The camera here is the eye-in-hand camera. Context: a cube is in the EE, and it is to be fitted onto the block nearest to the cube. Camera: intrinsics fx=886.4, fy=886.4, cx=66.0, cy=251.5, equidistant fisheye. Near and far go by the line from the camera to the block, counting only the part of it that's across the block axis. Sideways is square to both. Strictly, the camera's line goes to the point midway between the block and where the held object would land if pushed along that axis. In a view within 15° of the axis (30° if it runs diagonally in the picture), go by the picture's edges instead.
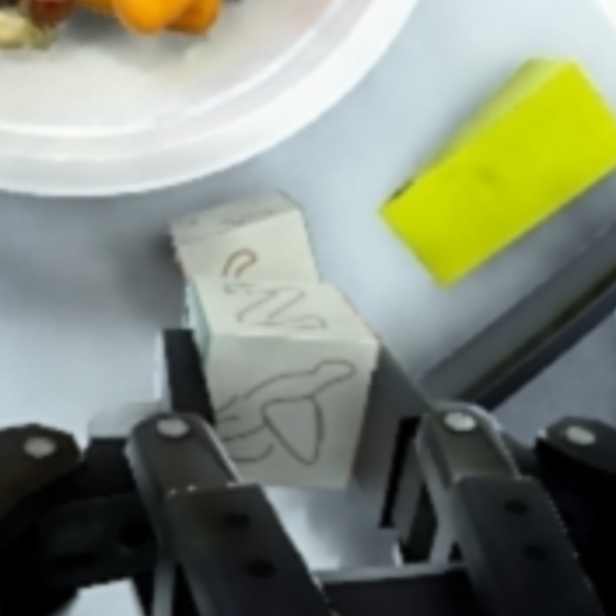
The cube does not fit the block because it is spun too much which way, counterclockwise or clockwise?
clockwise
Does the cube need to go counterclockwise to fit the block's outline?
Yes
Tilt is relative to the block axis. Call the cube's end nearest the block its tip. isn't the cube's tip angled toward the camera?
yes
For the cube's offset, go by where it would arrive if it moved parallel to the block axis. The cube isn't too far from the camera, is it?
Yes, it is.
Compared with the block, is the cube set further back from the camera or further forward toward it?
Further back
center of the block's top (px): (256, 287)
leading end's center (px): (254, 348)
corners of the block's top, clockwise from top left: (173, 246), (303, 206), (334, 327), (209, 366)
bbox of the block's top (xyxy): [173, 206, 334, 366]
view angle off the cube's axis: 25.7°
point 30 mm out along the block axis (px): (280, 327)
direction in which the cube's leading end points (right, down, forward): [0.02, -0.30, 0.95]
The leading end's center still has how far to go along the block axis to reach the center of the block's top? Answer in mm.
Hard to tell at this size: probably 7 to 28 mm. A closer look would settle it.
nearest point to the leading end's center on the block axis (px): (275, 319)
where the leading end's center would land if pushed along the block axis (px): (237, 313)
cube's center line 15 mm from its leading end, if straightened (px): (266, 374)
